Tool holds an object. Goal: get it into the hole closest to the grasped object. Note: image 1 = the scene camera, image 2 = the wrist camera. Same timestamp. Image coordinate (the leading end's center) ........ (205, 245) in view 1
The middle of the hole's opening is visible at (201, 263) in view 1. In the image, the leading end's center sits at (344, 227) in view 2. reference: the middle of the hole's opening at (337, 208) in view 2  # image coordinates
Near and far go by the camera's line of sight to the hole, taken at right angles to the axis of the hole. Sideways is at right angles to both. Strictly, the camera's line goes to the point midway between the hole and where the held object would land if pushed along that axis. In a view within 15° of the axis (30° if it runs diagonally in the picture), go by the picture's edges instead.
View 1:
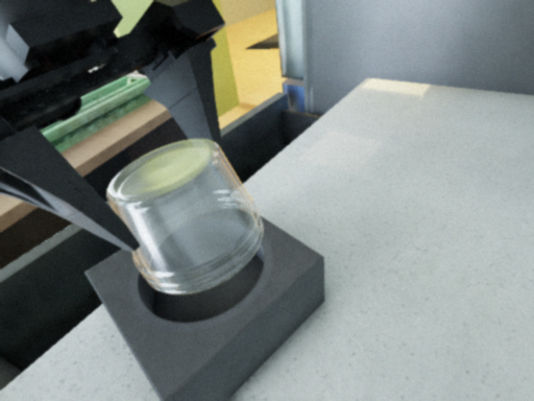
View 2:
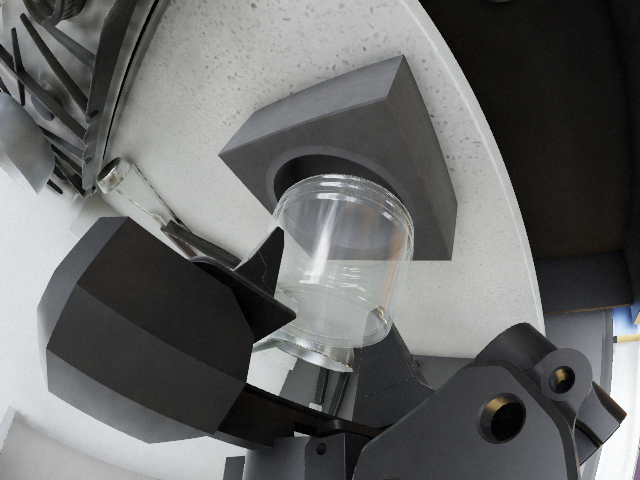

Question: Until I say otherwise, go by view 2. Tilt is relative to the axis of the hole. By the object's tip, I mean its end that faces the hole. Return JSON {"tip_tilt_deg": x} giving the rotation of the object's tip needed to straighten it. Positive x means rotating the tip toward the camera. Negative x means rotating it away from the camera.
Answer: {"tip_tilt_deg": 9}

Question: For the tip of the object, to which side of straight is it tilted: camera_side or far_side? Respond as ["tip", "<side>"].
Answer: ["tip", "far_side"]

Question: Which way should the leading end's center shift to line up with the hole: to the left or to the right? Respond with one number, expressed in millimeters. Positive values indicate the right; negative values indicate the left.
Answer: -8.1

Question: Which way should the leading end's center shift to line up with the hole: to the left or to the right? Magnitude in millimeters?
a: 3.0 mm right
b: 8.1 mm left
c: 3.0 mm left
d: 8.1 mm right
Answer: b

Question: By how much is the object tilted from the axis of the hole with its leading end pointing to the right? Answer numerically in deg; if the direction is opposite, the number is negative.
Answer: -5

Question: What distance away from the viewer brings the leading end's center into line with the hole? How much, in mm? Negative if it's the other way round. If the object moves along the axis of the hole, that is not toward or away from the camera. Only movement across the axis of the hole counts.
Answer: -3.6
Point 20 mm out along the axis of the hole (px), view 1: (193, 243)
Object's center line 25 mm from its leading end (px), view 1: (190, 217)
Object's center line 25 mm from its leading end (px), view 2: (336, 260)
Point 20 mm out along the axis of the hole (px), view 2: (326, 234)
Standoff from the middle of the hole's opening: 8.4 mm
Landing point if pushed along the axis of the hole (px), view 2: (348, 216)
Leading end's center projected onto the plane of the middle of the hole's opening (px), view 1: (208, 253)

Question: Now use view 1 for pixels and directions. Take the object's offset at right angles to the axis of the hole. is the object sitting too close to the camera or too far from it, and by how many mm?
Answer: too far from the camera, 6.2 mm

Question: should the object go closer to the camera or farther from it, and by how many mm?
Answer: closer to the camera, 6.2 mm

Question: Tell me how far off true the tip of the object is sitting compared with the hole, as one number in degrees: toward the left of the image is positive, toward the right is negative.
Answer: -6°

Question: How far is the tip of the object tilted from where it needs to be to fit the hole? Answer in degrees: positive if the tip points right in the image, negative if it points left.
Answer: +6°
